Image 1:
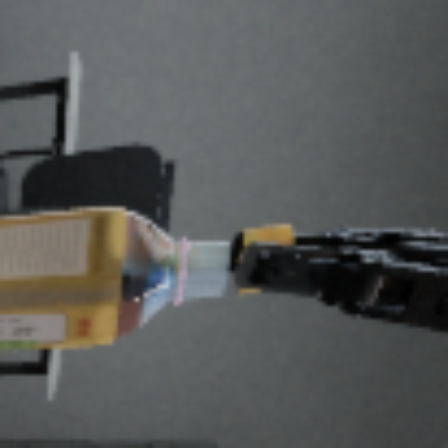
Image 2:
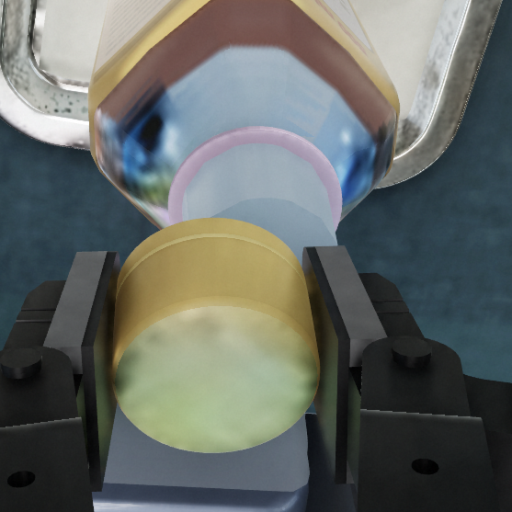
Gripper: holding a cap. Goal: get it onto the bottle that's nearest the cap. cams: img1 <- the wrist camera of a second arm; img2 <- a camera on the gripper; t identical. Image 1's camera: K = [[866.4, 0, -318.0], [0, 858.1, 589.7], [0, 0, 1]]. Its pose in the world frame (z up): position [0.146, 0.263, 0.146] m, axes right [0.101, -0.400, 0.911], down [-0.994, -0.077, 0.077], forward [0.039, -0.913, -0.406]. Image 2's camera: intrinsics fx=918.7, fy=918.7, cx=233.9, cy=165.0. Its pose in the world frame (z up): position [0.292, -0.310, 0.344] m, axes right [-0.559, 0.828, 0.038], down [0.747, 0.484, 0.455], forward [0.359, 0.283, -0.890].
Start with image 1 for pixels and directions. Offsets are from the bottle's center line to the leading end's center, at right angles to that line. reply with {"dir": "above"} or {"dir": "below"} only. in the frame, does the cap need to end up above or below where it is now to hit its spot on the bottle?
{"dir": "below"}
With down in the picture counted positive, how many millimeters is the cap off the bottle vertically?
-2 mm
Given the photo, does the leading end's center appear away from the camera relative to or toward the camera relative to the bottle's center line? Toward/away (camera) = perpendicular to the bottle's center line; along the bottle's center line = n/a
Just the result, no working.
away
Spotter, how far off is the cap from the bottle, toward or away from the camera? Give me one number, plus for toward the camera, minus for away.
-9 mm
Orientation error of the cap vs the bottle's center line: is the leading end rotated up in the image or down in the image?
down
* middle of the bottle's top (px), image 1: [224, 268]
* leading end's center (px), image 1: [240, 262]
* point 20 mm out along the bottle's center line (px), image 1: [270, 265]
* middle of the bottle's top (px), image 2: [263, 264]
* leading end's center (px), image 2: [211, 294]
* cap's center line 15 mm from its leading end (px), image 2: [214, 356]
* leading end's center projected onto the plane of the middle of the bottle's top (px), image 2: [210, 268]
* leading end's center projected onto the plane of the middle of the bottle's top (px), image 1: [223, 263]
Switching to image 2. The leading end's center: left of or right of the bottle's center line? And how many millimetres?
9 mm left
